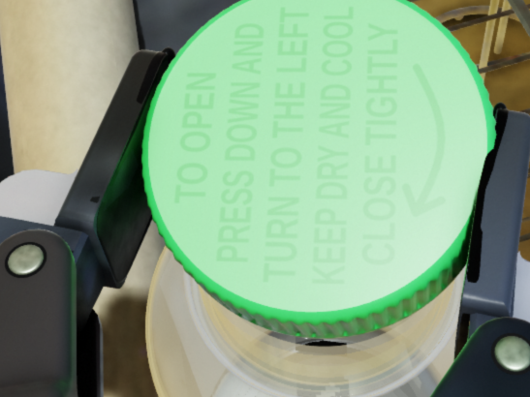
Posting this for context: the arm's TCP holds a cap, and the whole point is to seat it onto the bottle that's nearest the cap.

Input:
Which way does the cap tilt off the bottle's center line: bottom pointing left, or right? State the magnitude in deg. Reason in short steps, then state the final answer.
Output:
Bottom at (325, 165)
10 mm back along its center line: (319, 149)
If it were straight, that would be at (324, 134)
The difference has a component of 5.6 px left
At about 5.96 px/mm, that's 5.6 / 5.96 = 0.9 mm
Its top leans asin(0.9 / 10) = 5° that way, so its bottom points right
Final answer: Right, 5 degrees
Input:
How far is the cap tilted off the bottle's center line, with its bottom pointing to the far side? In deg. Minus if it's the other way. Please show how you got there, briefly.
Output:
Bottom at (325, 165)
10 mm back along its center line: (319, 149)
If it were straight, that would be at (324, 134)
The difference has a component of 13.6 px to the near side
At about 5.03 px/mm, that's 13.6 / 5.03 = 2.7 mm
Its top leans asin(2.7 / 10) = 16° that way, so its bottom points to the far side
Final answer: 16
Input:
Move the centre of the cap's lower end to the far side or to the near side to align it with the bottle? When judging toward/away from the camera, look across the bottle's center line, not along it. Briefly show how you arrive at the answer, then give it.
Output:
Bottom at (325, 165), bottle at (325, 218)
Gap along the axis ≈ 9.2 mm
Pushed straight on, it lands at (326, 191)
Its miss has a component of 27.9 px to the far side
Scale that way ≈ 4.83 px/mm
Offset = 27.9 / 4.83 = 5.8 mm
Final answer: Near side
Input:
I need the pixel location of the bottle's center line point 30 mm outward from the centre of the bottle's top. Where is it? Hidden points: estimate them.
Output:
(322, 127)
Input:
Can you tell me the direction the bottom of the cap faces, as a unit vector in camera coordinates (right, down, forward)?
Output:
[0.09, 0.36, 0.93]
